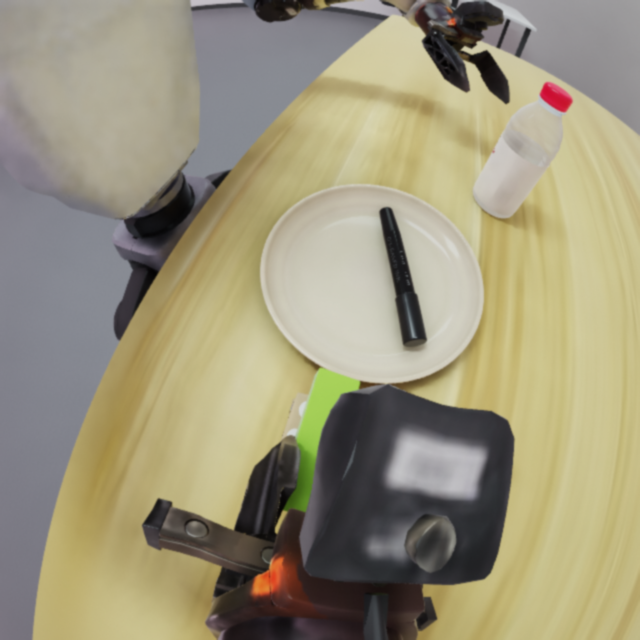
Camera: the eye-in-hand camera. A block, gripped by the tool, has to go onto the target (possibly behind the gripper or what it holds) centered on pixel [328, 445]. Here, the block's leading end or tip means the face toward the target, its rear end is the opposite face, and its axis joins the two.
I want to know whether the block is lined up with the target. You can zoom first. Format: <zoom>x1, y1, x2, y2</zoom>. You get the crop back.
<zoom>220, 350, 460, 590</zoom>
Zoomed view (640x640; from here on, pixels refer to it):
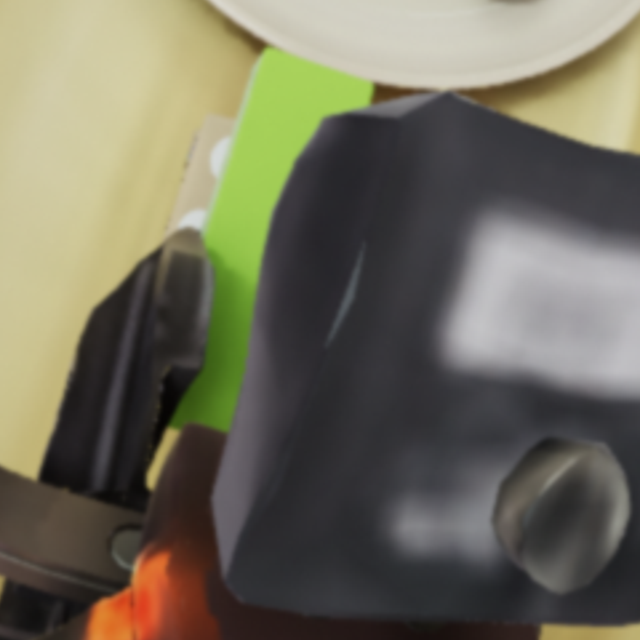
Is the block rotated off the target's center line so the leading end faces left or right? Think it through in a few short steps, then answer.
Leading end at (254, 251)
10 mm back along its center line: (265, 247)
If it were straight, that would be at (256, 251)
The difference has a component of 8.9 px right
At about 5.57 px/mm, that's 8.9 / 5.57 = 1.6 mm
Its rear end leans asin(1.6 / 10) = 9° that way, so its leading end points left
Answer: Left
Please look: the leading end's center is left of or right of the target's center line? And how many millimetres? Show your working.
Leading end at (254, 251), target at (289, 255)
Gap along the axis ≈ 20.2 mm
Pushed straight on, it lands at (252, 251)
Its miss has a component of 37.4 px left
Scale that way ≈ 4.67 px/mm
Offset = 37.4 / 4.67 = 8.0 mm
Answer: 8.0 mm left
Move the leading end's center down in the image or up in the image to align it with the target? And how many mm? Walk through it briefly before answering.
Leading end at (254, 251), target at (289, 255)
Gap along the axis ≈ 20.2 mm
Pushed straight on, it lands at (252, 251)
Its miss has a component of 3.9 px up in the image
Scale that way ≈ 4.55 px/mm
Offset = 3.9 / 4.55 = 0.9 mm
Answer: 0.9 mm down
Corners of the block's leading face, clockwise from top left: (253, 63), (356, 98), (256, 445), (140, 412)
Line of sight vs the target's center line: 4°
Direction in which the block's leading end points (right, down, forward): [-0.20, 0.44, 0.88]
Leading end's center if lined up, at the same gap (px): (296, 255)
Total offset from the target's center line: 8.1 mm
